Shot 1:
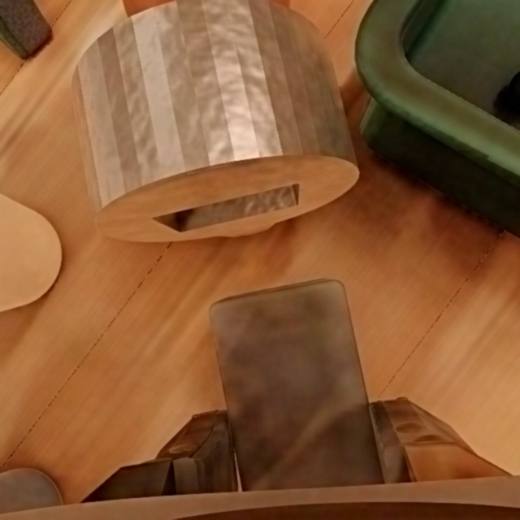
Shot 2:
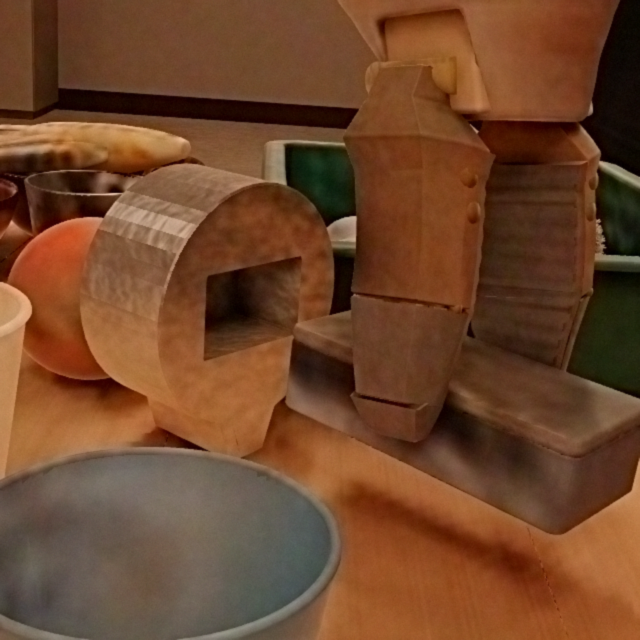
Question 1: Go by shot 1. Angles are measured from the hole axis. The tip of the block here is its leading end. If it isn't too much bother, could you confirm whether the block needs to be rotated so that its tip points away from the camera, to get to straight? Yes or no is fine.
Yes

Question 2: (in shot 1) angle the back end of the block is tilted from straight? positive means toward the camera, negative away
-3°

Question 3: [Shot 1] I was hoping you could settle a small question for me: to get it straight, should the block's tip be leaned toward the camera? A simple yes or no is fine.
No

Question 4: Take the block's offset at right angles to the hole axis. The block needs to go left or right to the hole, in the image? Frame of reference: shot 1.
Left

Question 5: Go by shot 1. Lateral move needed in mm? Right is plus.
-10.7 mm

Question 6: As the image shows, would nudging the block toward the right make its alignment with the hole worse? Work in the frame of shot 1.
Yes

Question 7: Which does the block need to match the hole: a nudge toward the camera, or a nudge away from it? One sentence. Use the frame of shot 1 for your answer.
It needs a nudge toward the camera.

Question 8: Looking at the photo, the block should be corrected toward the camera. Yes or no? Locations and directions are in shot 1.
Yes
